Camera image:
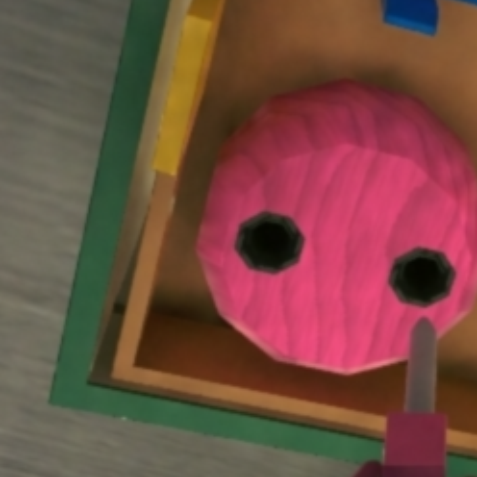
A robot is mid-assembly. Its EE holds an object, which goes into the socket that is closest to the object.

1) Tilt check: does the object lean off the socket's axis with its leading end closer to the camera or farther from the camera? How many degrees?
2 degrees closer

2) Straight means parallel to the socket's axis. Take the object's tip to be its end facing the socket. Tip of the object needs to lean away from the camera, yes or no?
Yes

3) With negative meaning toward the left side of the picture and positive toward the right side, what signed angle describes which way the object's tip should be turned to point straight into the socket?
-6°

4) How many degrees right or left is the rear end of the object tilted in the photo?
6° left.

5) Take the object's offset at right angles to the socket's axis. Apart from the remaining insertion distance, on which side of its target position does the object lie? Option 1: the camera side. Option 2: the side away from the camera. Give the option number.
2

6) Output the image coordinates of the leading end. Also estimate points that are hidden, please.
(424, 320)

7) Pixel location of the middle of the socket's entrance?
(422, 277)

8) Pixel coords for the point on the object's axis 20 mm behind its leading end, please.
(420, 398)

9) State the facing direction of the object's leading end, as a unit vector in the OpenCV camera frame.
[-0.02, -0.44, 0.90]

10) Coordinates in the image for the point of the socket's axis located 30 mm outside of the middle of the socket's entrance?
(436, 378)

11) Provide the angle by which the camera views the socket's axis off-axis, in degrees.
27

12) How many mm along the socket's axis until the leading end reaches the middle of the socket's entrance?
9.5 mm

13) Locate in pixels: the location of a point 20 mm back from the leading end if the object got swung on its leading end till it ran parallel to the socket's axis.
(433, 391)

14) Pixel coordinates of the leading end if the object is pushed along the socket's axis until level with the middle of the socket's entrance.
(420, 291)
